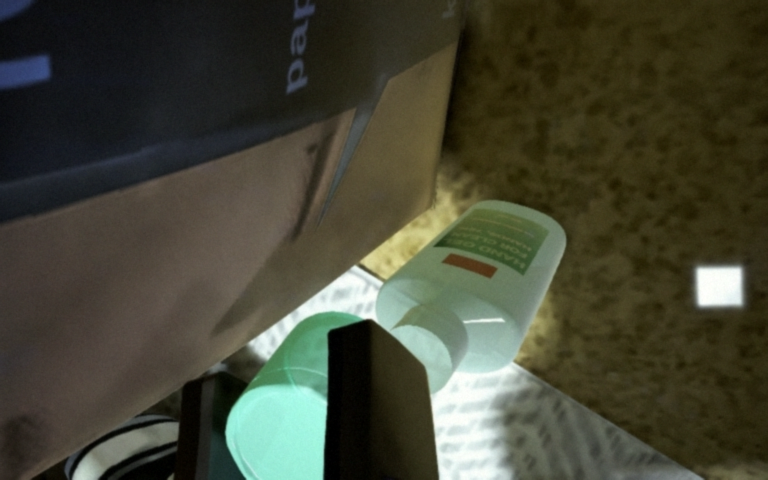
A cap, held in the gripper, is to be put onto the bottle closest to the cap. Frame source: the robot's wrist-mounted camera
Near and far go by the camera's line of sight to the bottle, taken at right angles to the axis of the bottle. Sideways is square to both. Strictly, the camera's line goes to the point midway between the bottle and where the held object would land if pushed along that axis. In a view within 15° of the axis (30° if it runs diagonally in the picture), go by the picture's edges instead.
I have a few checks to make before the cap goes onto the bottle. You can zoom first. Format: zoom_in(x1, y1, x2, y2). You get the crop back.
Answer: zoom_in(180, 80, 580, 480)
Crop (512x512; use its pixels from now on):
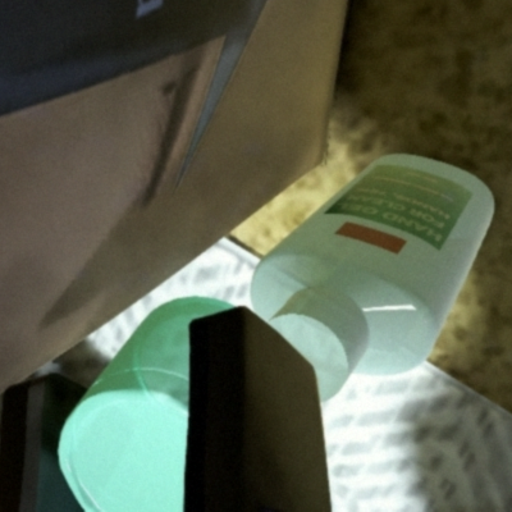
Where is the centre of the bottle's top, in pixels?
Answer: (300, 359)
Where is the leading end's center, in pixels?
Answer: (205, 365)
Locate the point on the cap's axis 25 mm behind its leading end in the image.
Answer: (147, 469)
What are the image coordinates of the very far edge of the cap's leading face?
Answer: (166, 415)
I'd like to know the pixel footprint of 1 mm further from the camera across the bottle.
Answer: 4.7
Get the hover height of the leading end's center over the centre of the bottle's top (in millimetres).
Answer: 29.0 mm
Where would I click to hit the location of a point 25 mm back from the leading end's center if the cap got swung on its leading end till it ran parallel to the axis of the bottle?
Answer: (114, 460)
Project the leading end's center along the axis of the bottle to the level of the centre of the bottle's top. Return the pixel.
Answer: (279, 289)
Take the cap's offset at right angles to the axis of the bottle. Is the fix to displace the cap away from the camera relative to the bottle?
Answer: Yes
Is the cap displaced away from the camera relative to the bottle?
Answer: No
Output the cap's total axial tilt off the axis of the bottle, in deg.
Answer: 10°
